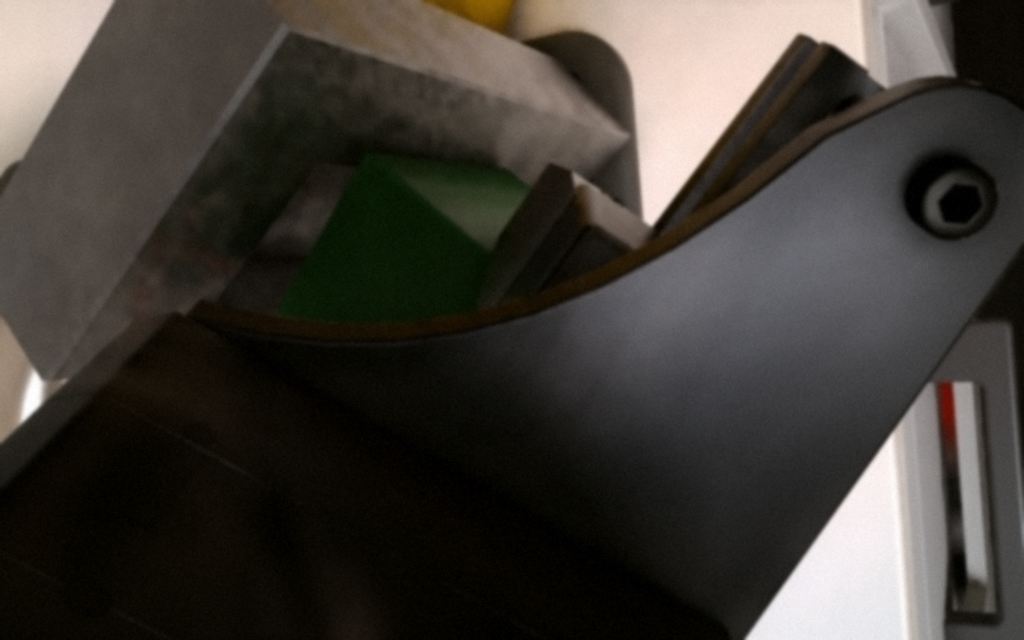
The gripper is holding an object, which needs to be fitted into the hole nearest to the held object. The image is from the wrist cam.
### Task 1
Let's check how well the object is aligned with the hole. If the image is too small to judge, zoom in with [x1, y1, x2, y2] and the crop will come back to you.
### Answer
[20, 0, 650, 630]
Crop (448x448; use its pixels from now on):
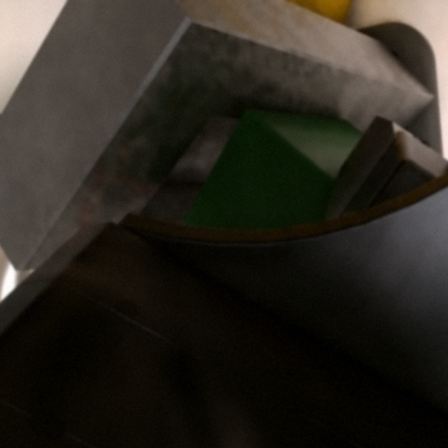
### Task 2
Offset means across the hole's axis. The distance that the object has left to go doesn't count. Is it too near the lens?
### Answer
Yes
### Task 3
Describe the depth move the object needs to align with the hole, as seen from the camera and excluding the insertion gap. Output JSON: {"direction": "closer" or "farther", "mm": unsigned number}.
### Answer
{"direction": "farther", "mm": 3}
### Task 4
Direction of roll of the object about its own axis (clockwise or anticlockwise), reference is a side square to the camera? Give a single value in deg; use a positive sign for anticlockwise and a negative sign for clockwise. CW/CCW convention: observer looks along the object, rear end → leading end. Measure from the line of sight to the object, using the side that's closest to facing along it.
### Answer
21
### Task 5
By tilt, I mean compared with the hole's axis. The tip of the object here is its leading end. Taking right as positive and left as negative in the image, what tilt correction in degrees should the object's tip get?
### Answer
9°
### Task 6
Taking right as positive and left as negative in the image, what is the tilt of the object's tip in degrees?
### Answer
-9°
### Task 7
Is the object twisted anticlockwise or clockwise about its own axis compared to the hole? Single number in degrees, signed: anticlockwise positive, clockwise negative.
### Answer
0
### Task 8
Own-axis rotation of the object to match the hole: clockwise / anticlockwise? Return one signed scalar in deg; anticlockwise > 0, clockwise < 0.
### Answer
0
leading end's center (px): x=270, y=165
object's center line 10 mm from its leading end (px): x=305, y=195
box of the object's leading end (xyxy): [180, 107, 345, 222]
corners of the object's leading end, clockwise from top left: x=245, y=107, x=345, y=118, x=289, y=208, x=180, y=222
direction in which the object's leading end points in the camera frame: [-0.73, -0.62, 0.30]
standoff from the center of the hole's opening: 4 mm
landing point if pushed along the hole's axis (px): x=260, y=152
